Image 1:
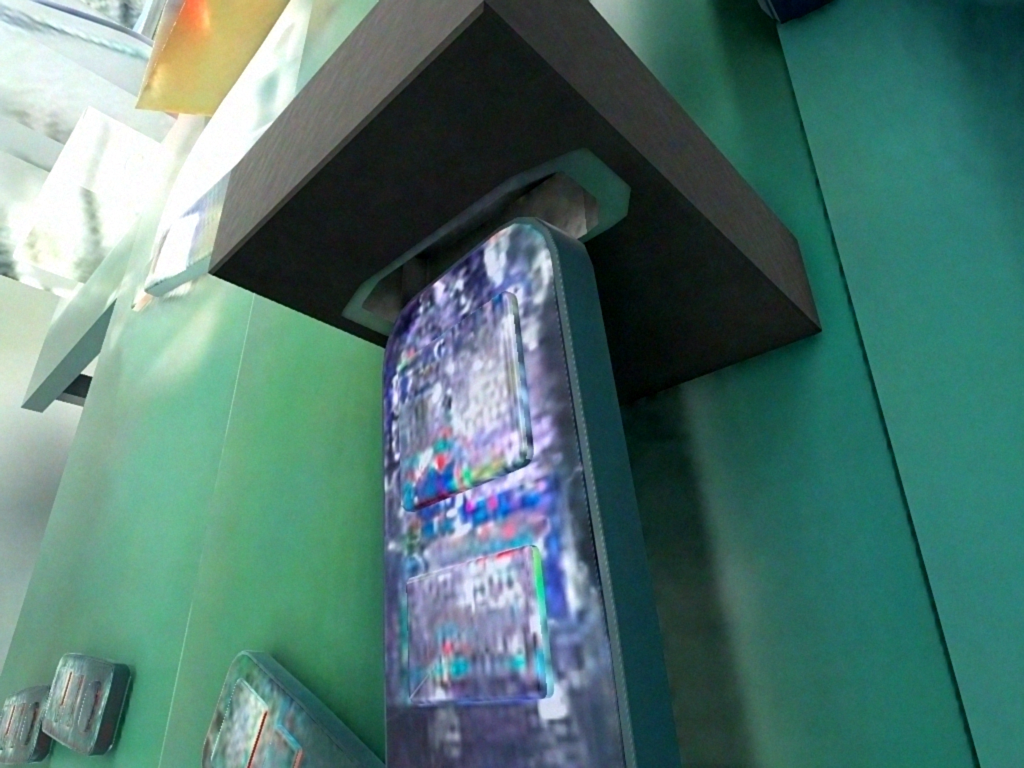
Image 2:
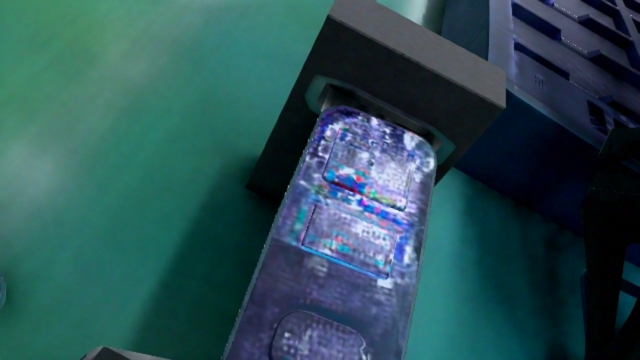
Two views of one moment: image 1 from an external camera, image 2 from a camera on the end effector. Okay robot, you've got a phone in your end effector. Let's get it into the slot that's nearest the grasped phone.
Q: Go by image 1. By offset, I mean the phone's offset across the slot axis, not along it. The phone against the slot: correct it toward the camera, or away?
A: away
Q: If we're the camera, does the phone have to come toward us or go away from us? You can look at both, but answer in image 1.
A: away from us
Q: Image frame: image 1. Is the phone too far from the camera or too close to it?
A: Too close to the camera, by 0.9 mm.
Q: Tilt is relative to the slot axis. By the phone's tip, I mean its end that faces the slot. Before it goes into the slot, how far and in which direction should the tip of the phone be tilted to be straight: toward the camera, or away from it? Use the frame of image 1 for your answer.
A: 3° away from the camera
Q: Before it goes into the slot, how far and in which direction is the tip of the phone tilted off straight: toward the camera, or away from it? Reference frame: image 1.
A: 3° toward the camera
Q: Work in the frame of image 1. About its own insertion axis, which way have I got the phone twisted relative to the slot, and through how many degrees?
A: Counterclockwise, through 6 degrees.
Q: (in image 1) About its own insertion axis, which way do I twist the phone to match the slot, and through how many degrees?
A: Clockwise, through 6 degrees.
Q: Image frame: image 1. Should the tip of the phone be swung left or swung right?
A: It should be swung right.
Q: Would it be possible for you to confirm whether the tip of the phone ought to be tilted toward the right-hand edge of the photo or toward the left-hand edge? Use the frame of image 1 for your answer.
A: It ought to be tilted toward the right-hand edge.
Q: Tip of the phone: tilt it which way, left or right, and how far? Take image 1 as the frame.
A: 4° to the right
